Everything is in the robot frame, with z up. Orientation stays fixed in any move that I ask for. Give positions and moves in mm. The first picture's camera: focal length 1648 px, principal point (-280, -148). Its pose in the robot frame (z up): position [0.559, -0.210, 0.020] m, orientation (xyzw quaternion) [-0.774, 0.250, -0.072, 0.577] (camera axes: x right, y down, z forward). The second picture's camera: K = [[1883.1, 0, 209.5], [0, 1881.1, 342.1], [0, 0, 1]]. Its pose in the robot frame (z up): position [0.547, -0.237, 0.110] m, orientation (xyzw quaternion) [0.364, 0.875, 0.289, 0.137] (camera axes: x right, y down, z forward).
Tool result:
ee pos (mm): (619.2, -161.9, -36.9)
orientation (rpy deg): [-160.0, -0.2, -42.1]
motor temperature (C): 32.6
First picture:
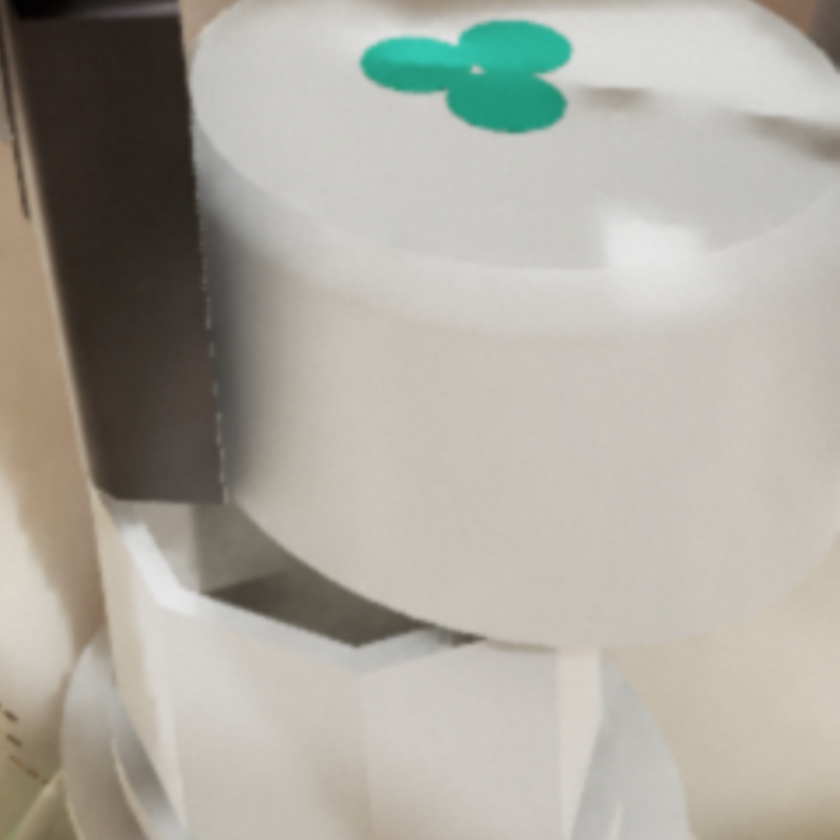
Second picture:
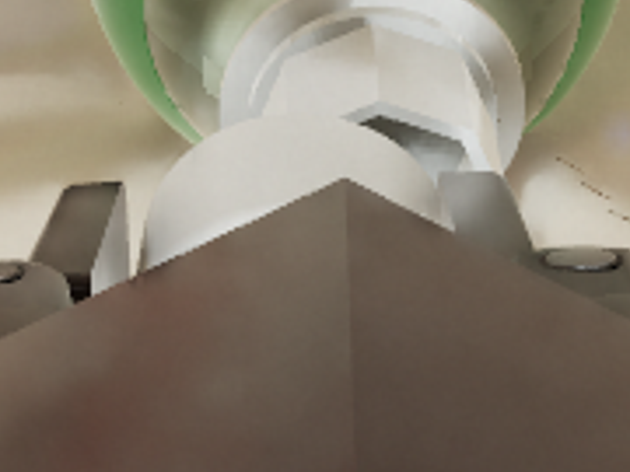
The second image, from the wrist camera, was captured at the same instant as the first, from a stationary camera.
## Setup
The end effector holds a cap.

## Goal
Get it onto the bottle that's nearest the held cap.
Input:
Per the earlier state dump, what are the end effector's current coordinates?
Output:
(619.2, -161.9, -36.9)
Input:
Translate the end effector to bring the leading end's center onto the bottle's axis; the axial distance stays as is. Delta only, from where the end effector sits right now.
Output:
(-7.2, 4.0, 0.0)
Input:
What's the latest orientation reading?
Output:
[-160.0, -0.2, -42.1]
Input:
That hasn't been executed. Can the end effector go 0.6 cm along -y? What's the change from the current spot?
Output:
(0.0, -6.0, 0.0)
